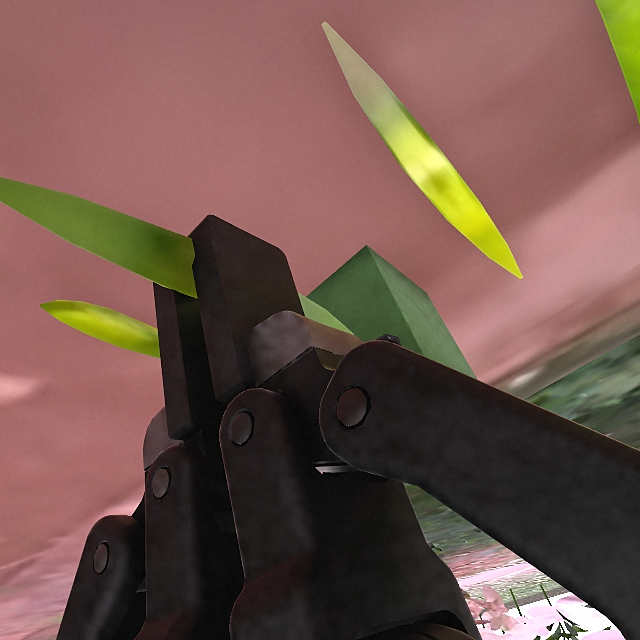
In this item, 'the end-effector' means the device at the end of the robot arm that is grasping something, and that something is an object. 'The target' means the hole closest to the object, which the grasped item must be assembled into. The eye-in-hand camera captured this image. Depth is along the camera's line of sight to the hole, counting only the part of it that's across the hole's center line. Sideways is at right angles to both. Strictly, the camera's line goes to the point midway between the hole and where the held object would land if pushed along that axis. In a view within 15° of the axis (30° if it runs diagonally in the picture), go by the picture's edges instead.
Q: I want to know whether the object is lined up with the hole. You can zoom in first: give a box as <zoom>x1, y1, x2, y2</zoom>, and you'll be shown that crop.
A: <zoom>280, 270, 450, 440</zoom>
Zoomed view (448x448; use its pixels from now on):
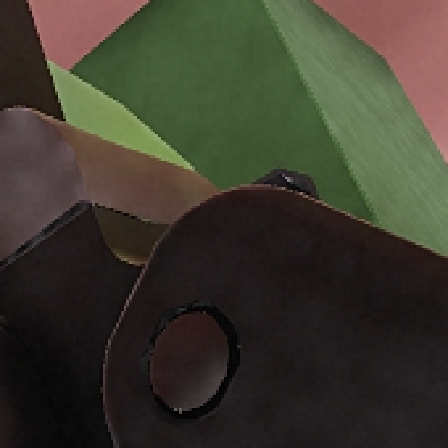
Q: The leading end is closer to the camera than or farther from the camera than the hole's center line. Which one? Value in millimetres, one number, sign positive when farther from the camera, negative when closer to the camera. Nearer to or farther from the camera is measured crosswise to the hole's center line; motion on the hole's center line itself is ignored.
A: -1.7
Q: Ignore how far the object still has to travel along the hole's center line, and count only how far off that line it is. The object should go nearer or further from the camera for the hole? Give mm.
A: Further, 1.7 mm.
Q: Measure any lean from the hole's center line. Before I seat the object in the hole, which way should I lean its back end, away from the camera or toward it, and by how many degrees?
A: Away from the camera, by 5 degrees.
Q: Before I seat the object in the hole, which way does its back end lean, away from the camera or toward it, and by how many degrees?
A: Toward the camera, by 5 degrees.
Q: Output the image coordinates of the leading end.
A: (192, 173)
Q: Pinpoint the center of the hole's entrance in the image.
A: (274, 219)
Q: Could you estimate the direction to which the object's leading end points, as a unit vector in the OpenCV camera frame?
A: [0.62, 0.26, 0.74]
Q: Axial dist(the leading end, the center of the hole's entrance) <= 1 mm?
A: no
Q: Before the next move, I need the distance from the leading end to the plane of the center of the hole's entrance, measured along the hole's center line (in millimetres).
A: 18.5
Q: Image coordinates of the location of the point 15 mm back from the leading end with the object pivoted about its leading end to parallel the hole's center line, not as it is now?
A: (104, 124)
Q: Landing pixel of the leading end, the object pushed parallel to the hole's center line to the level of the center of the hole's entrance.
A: (285, 224)
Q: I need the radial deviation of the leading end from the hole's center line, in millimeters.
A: 1.7
